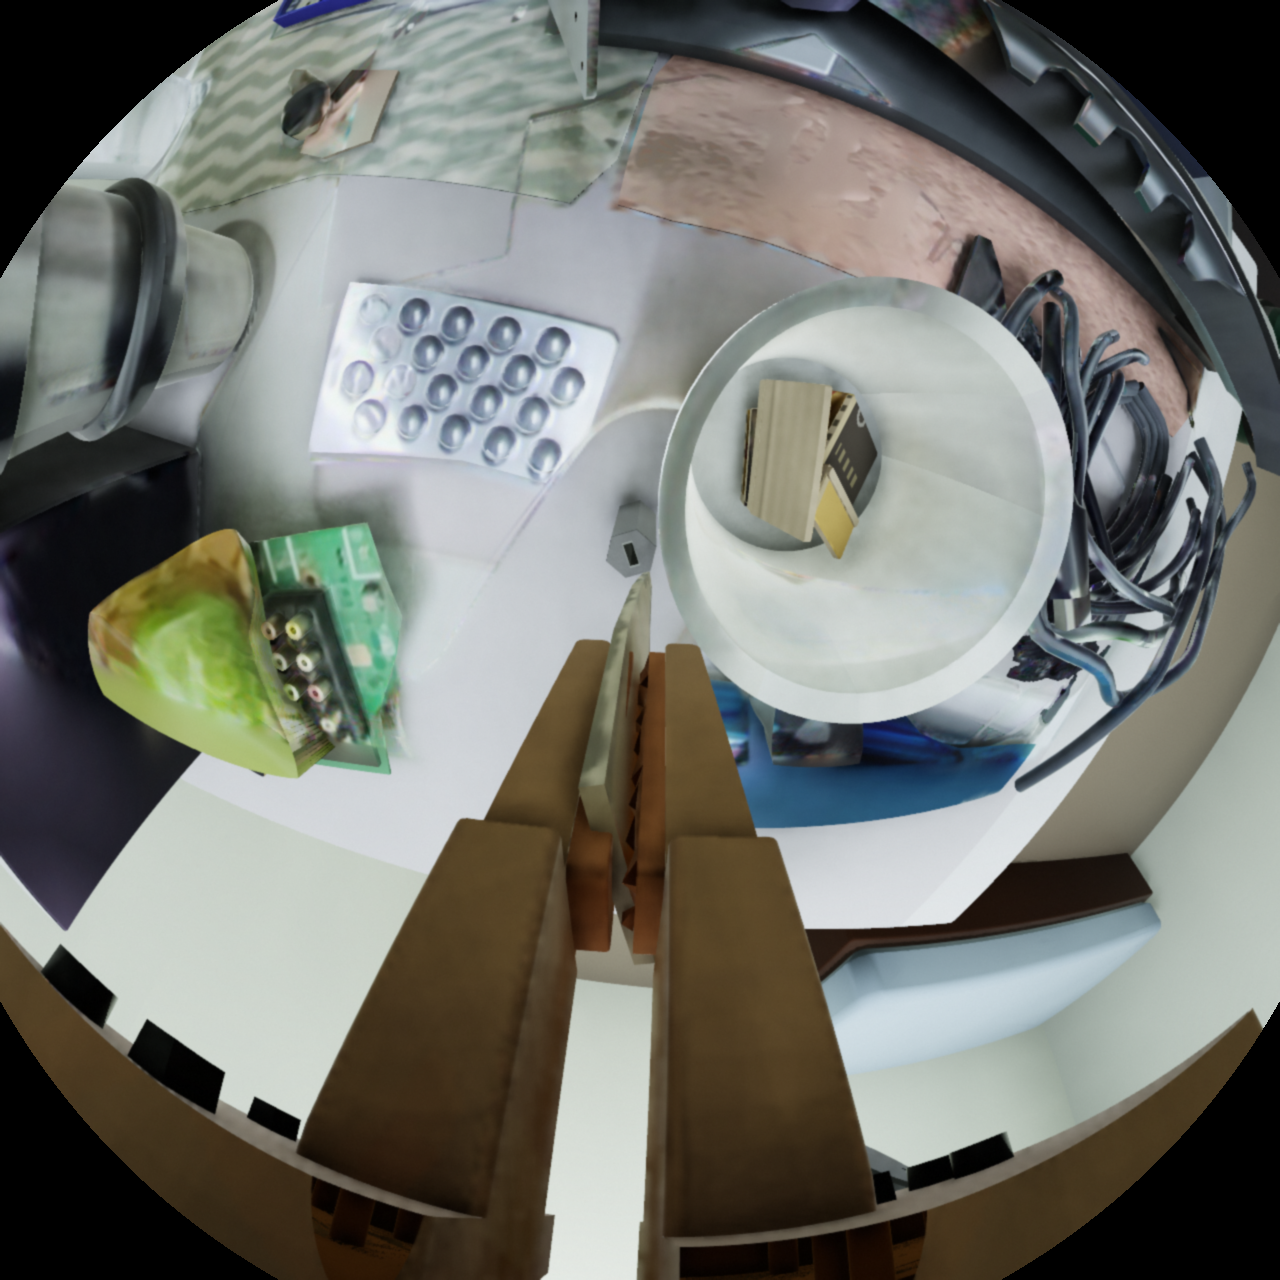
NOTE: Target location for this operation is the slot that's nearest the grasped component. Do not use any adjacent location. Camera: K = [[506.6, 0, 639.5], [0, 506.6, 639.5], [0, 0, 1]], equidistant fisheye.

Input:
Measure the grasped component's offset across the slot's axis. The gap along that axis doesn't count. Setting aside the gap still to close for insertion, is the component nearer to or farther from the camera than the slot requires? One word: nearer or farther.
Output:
farther
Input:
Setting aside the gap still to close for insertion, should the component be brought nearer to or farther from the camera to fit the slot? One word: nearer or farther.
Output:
nearer
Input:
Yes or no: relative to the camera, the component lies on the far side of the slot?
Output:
Yes
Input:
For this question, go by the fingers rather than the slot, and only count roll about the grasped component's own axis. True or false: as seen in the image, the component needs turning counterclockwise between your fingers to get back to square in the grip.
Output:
False
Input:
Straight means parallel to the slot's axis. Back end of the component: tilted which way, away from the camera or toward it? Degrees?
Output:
Toward the camera, 9°
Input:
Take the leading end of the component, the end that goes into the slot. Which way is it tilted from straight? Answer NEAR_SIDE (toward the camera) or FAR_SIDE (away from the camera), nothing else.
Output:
FAR_SIDE
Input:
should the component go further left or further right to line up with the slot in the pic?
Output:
further left
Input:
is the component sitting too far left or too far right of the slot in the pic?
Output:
too far right
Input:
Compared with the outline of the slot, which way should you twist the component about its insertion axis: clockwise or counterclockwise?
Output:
Twist it counterclockwise.
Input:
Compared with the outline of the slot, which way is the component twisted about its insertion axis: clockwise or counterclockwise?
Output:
It's twisted clockwise.
